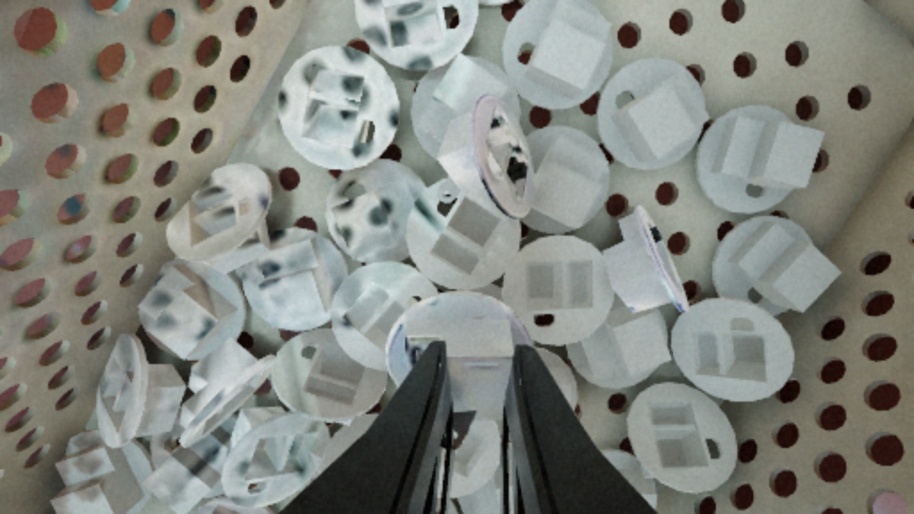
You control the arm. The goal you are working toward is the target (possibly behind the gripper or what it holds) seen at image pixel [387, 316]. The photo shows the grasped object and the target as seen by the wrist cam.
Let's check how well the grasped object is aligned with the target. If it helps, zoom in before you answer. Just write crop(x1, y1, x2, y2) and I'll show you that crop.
crop(230, 154, 590, 514)
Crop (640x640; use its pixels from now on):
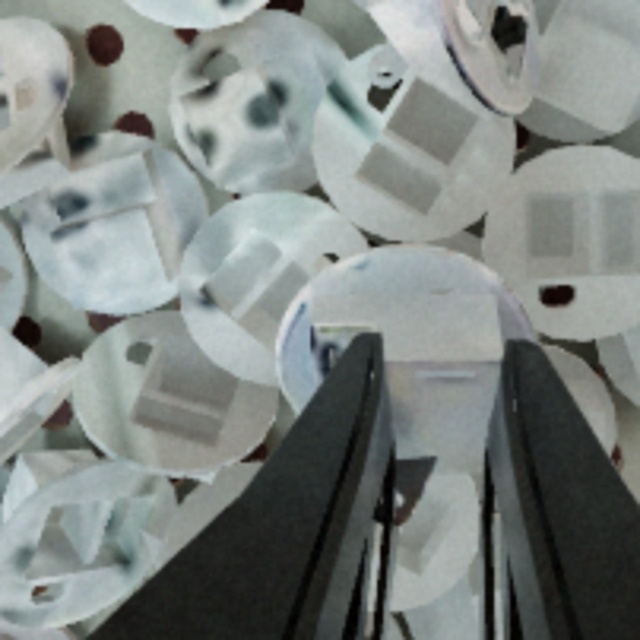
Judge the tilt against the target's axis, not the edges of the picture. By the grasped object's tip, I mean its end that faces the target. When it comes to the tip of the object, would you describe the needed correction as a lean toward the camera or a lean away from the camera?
Away
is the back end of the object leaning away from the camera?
yes
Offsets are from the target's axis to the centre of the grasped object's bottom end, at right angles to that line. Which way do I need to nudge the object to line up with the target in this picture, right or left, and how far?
Left, 19.9 mm
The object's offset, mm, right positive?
19.9 mm
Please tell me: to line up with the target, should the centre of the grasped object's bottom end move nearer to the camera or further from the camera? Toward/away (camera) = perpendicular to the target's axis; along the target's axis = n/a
further
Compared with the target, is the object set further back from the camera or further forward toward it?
Further forward
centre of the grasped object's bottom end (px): [405, 350]
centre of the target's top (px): [278, 290]
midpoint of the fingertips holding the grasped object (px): [438, 382]
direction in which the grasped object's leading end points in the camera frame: [-0.01, -0.42, 0.91]
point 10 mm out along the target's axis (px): [271, 307]
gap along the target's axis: 31.0 mm
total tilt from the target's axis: 16.3°
